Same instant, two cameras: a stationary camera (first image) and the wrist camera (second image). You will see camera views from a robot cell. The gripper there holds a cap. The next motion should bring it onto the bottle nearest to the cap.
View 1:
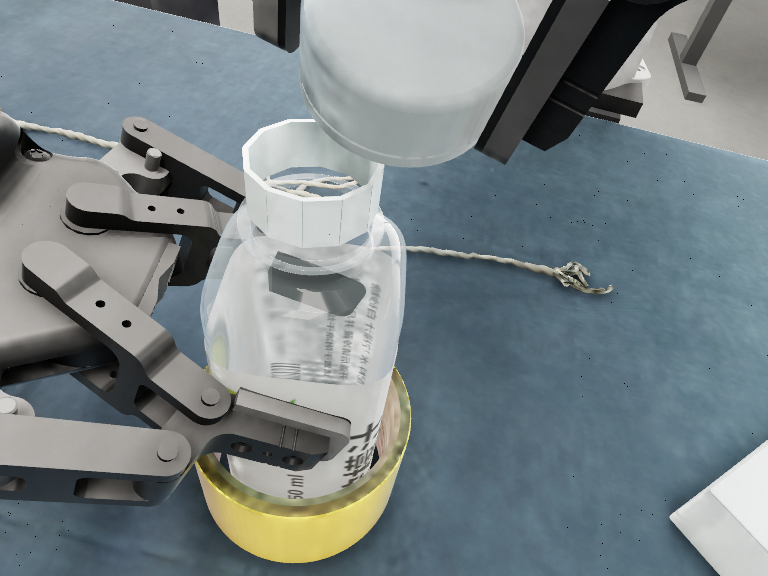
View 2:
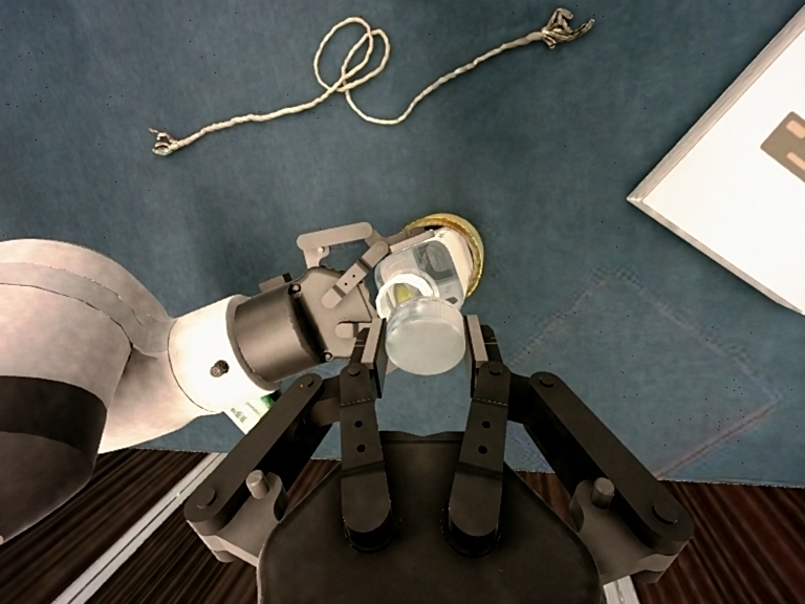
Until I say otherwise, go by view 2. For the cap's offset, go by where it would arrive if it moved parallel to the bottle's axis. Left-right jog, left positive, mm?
20 mm
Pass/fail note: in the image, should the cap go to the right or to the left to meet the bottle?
To the left
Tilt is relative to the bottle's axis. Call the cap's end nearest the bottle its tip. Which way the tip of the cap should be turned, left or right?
It should be turned to the right.
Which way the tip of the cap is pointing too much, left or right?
It points too much to the left.
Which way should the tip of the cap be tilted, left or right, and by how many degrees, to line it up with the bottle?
Right, 10 degrees
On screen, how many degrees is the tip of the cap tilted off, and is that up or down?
19°, up
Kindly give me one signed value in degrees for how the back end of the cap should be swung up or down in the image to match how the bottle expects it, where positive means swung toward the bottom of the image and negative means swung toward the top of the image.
-19°
